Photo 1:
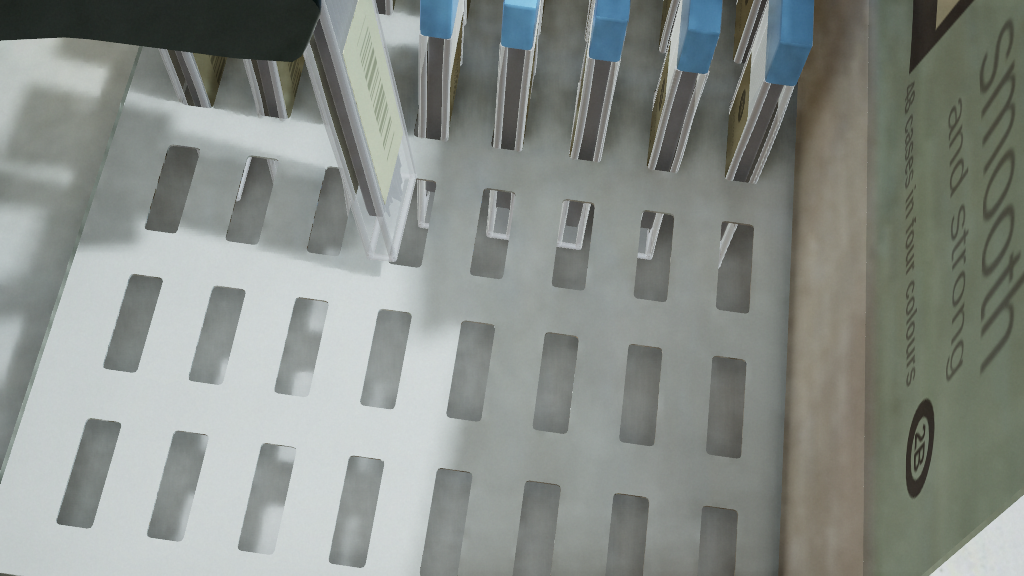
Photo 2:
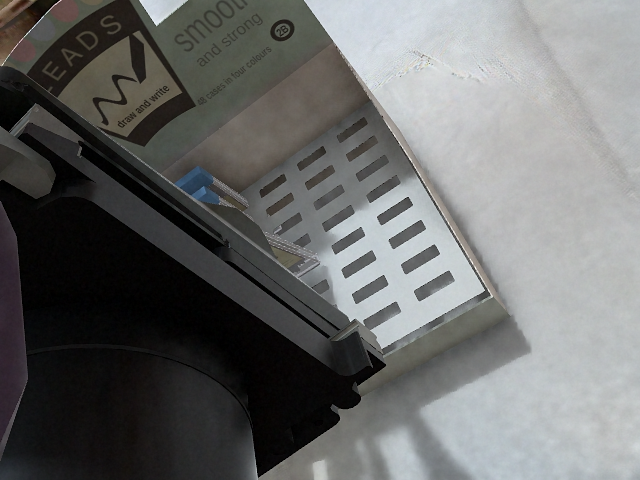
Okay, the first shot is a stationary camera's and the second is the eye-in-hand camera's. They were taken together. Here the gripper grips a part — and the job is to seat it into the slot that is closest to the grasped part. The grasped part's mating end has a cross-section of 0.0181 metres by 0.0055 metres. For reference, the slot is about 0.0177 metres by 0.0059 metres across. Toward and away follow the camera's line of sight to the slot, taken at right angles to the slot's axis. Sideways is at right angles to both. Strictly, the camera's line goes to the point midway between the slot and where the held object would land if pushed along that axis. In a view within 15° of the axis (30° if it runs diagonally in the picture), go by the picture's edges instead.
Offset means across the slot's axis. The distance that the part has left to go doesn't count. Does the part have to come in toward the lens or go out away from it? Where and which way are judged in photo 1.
out

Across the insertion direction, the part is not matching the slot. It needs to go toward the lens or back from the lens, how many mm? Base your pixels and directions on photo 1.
Back from the lens, 2 mm.

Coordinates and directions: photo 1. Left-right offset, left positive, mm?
3 mm

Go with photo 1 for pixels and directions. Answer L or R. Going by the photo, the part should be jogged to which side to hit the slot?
R

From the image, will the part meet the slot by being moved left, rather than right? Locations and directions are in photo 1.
No

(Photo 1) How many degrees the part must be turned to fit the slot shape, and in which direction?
2° counterclockwise

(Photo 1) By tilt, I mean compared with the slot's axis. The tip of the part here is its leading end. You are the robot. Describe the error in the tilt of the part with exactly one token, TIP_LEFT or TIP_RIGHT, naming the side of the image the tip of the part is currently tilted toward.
TIP_RIGHT

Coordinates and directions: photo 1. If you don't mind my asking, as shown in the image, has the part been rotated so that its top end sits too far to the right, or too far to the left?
Its top end sits 7° too far to the left.

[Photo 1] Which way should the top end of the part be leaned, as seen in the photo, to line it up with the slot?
Right

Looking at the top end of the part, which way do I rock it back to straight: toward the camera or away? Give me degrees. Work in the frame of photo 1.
Toward the camera, 5°

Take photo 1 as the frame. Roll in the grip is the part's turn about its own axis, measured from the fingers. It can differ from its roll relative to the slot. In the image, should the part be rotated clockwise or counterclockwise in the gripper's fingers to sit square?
counterclockwise
